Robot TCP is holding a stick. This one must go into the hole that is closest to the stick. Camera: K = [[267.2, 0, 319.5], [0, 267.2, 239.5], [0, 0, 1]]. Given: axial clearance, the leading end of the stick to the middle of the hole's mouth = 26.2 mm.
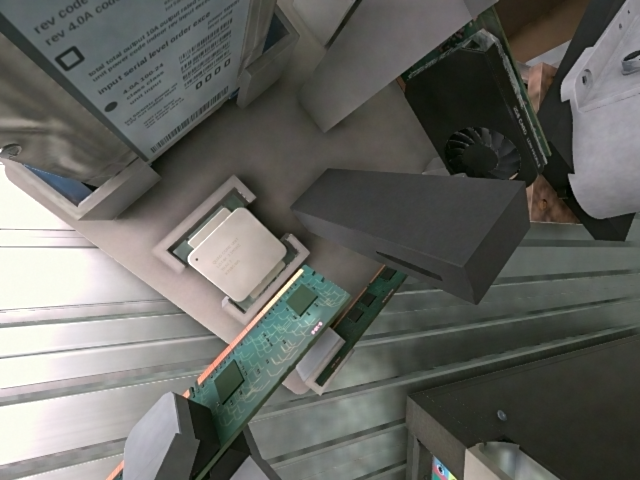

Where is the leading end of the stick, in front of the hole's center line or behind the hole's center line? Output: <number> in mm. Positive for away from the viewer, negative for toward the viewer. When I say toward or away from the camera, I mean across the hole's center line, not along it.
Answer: -6.2
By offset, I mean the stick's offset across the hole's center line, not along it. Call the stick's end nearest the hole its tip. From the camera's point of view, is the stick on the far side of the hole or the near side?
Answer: The near side
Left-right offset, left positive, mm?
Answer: 19.7 mm
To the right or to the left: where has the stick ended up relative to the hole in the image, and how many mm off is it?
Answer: To the left, 19.7 mm
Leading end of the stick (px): (326, 278)
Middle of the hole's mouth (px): (405, 264)
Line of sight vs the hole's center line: 70 deg
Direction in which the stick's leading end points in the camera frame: [0.67, -0.71, 0.22]
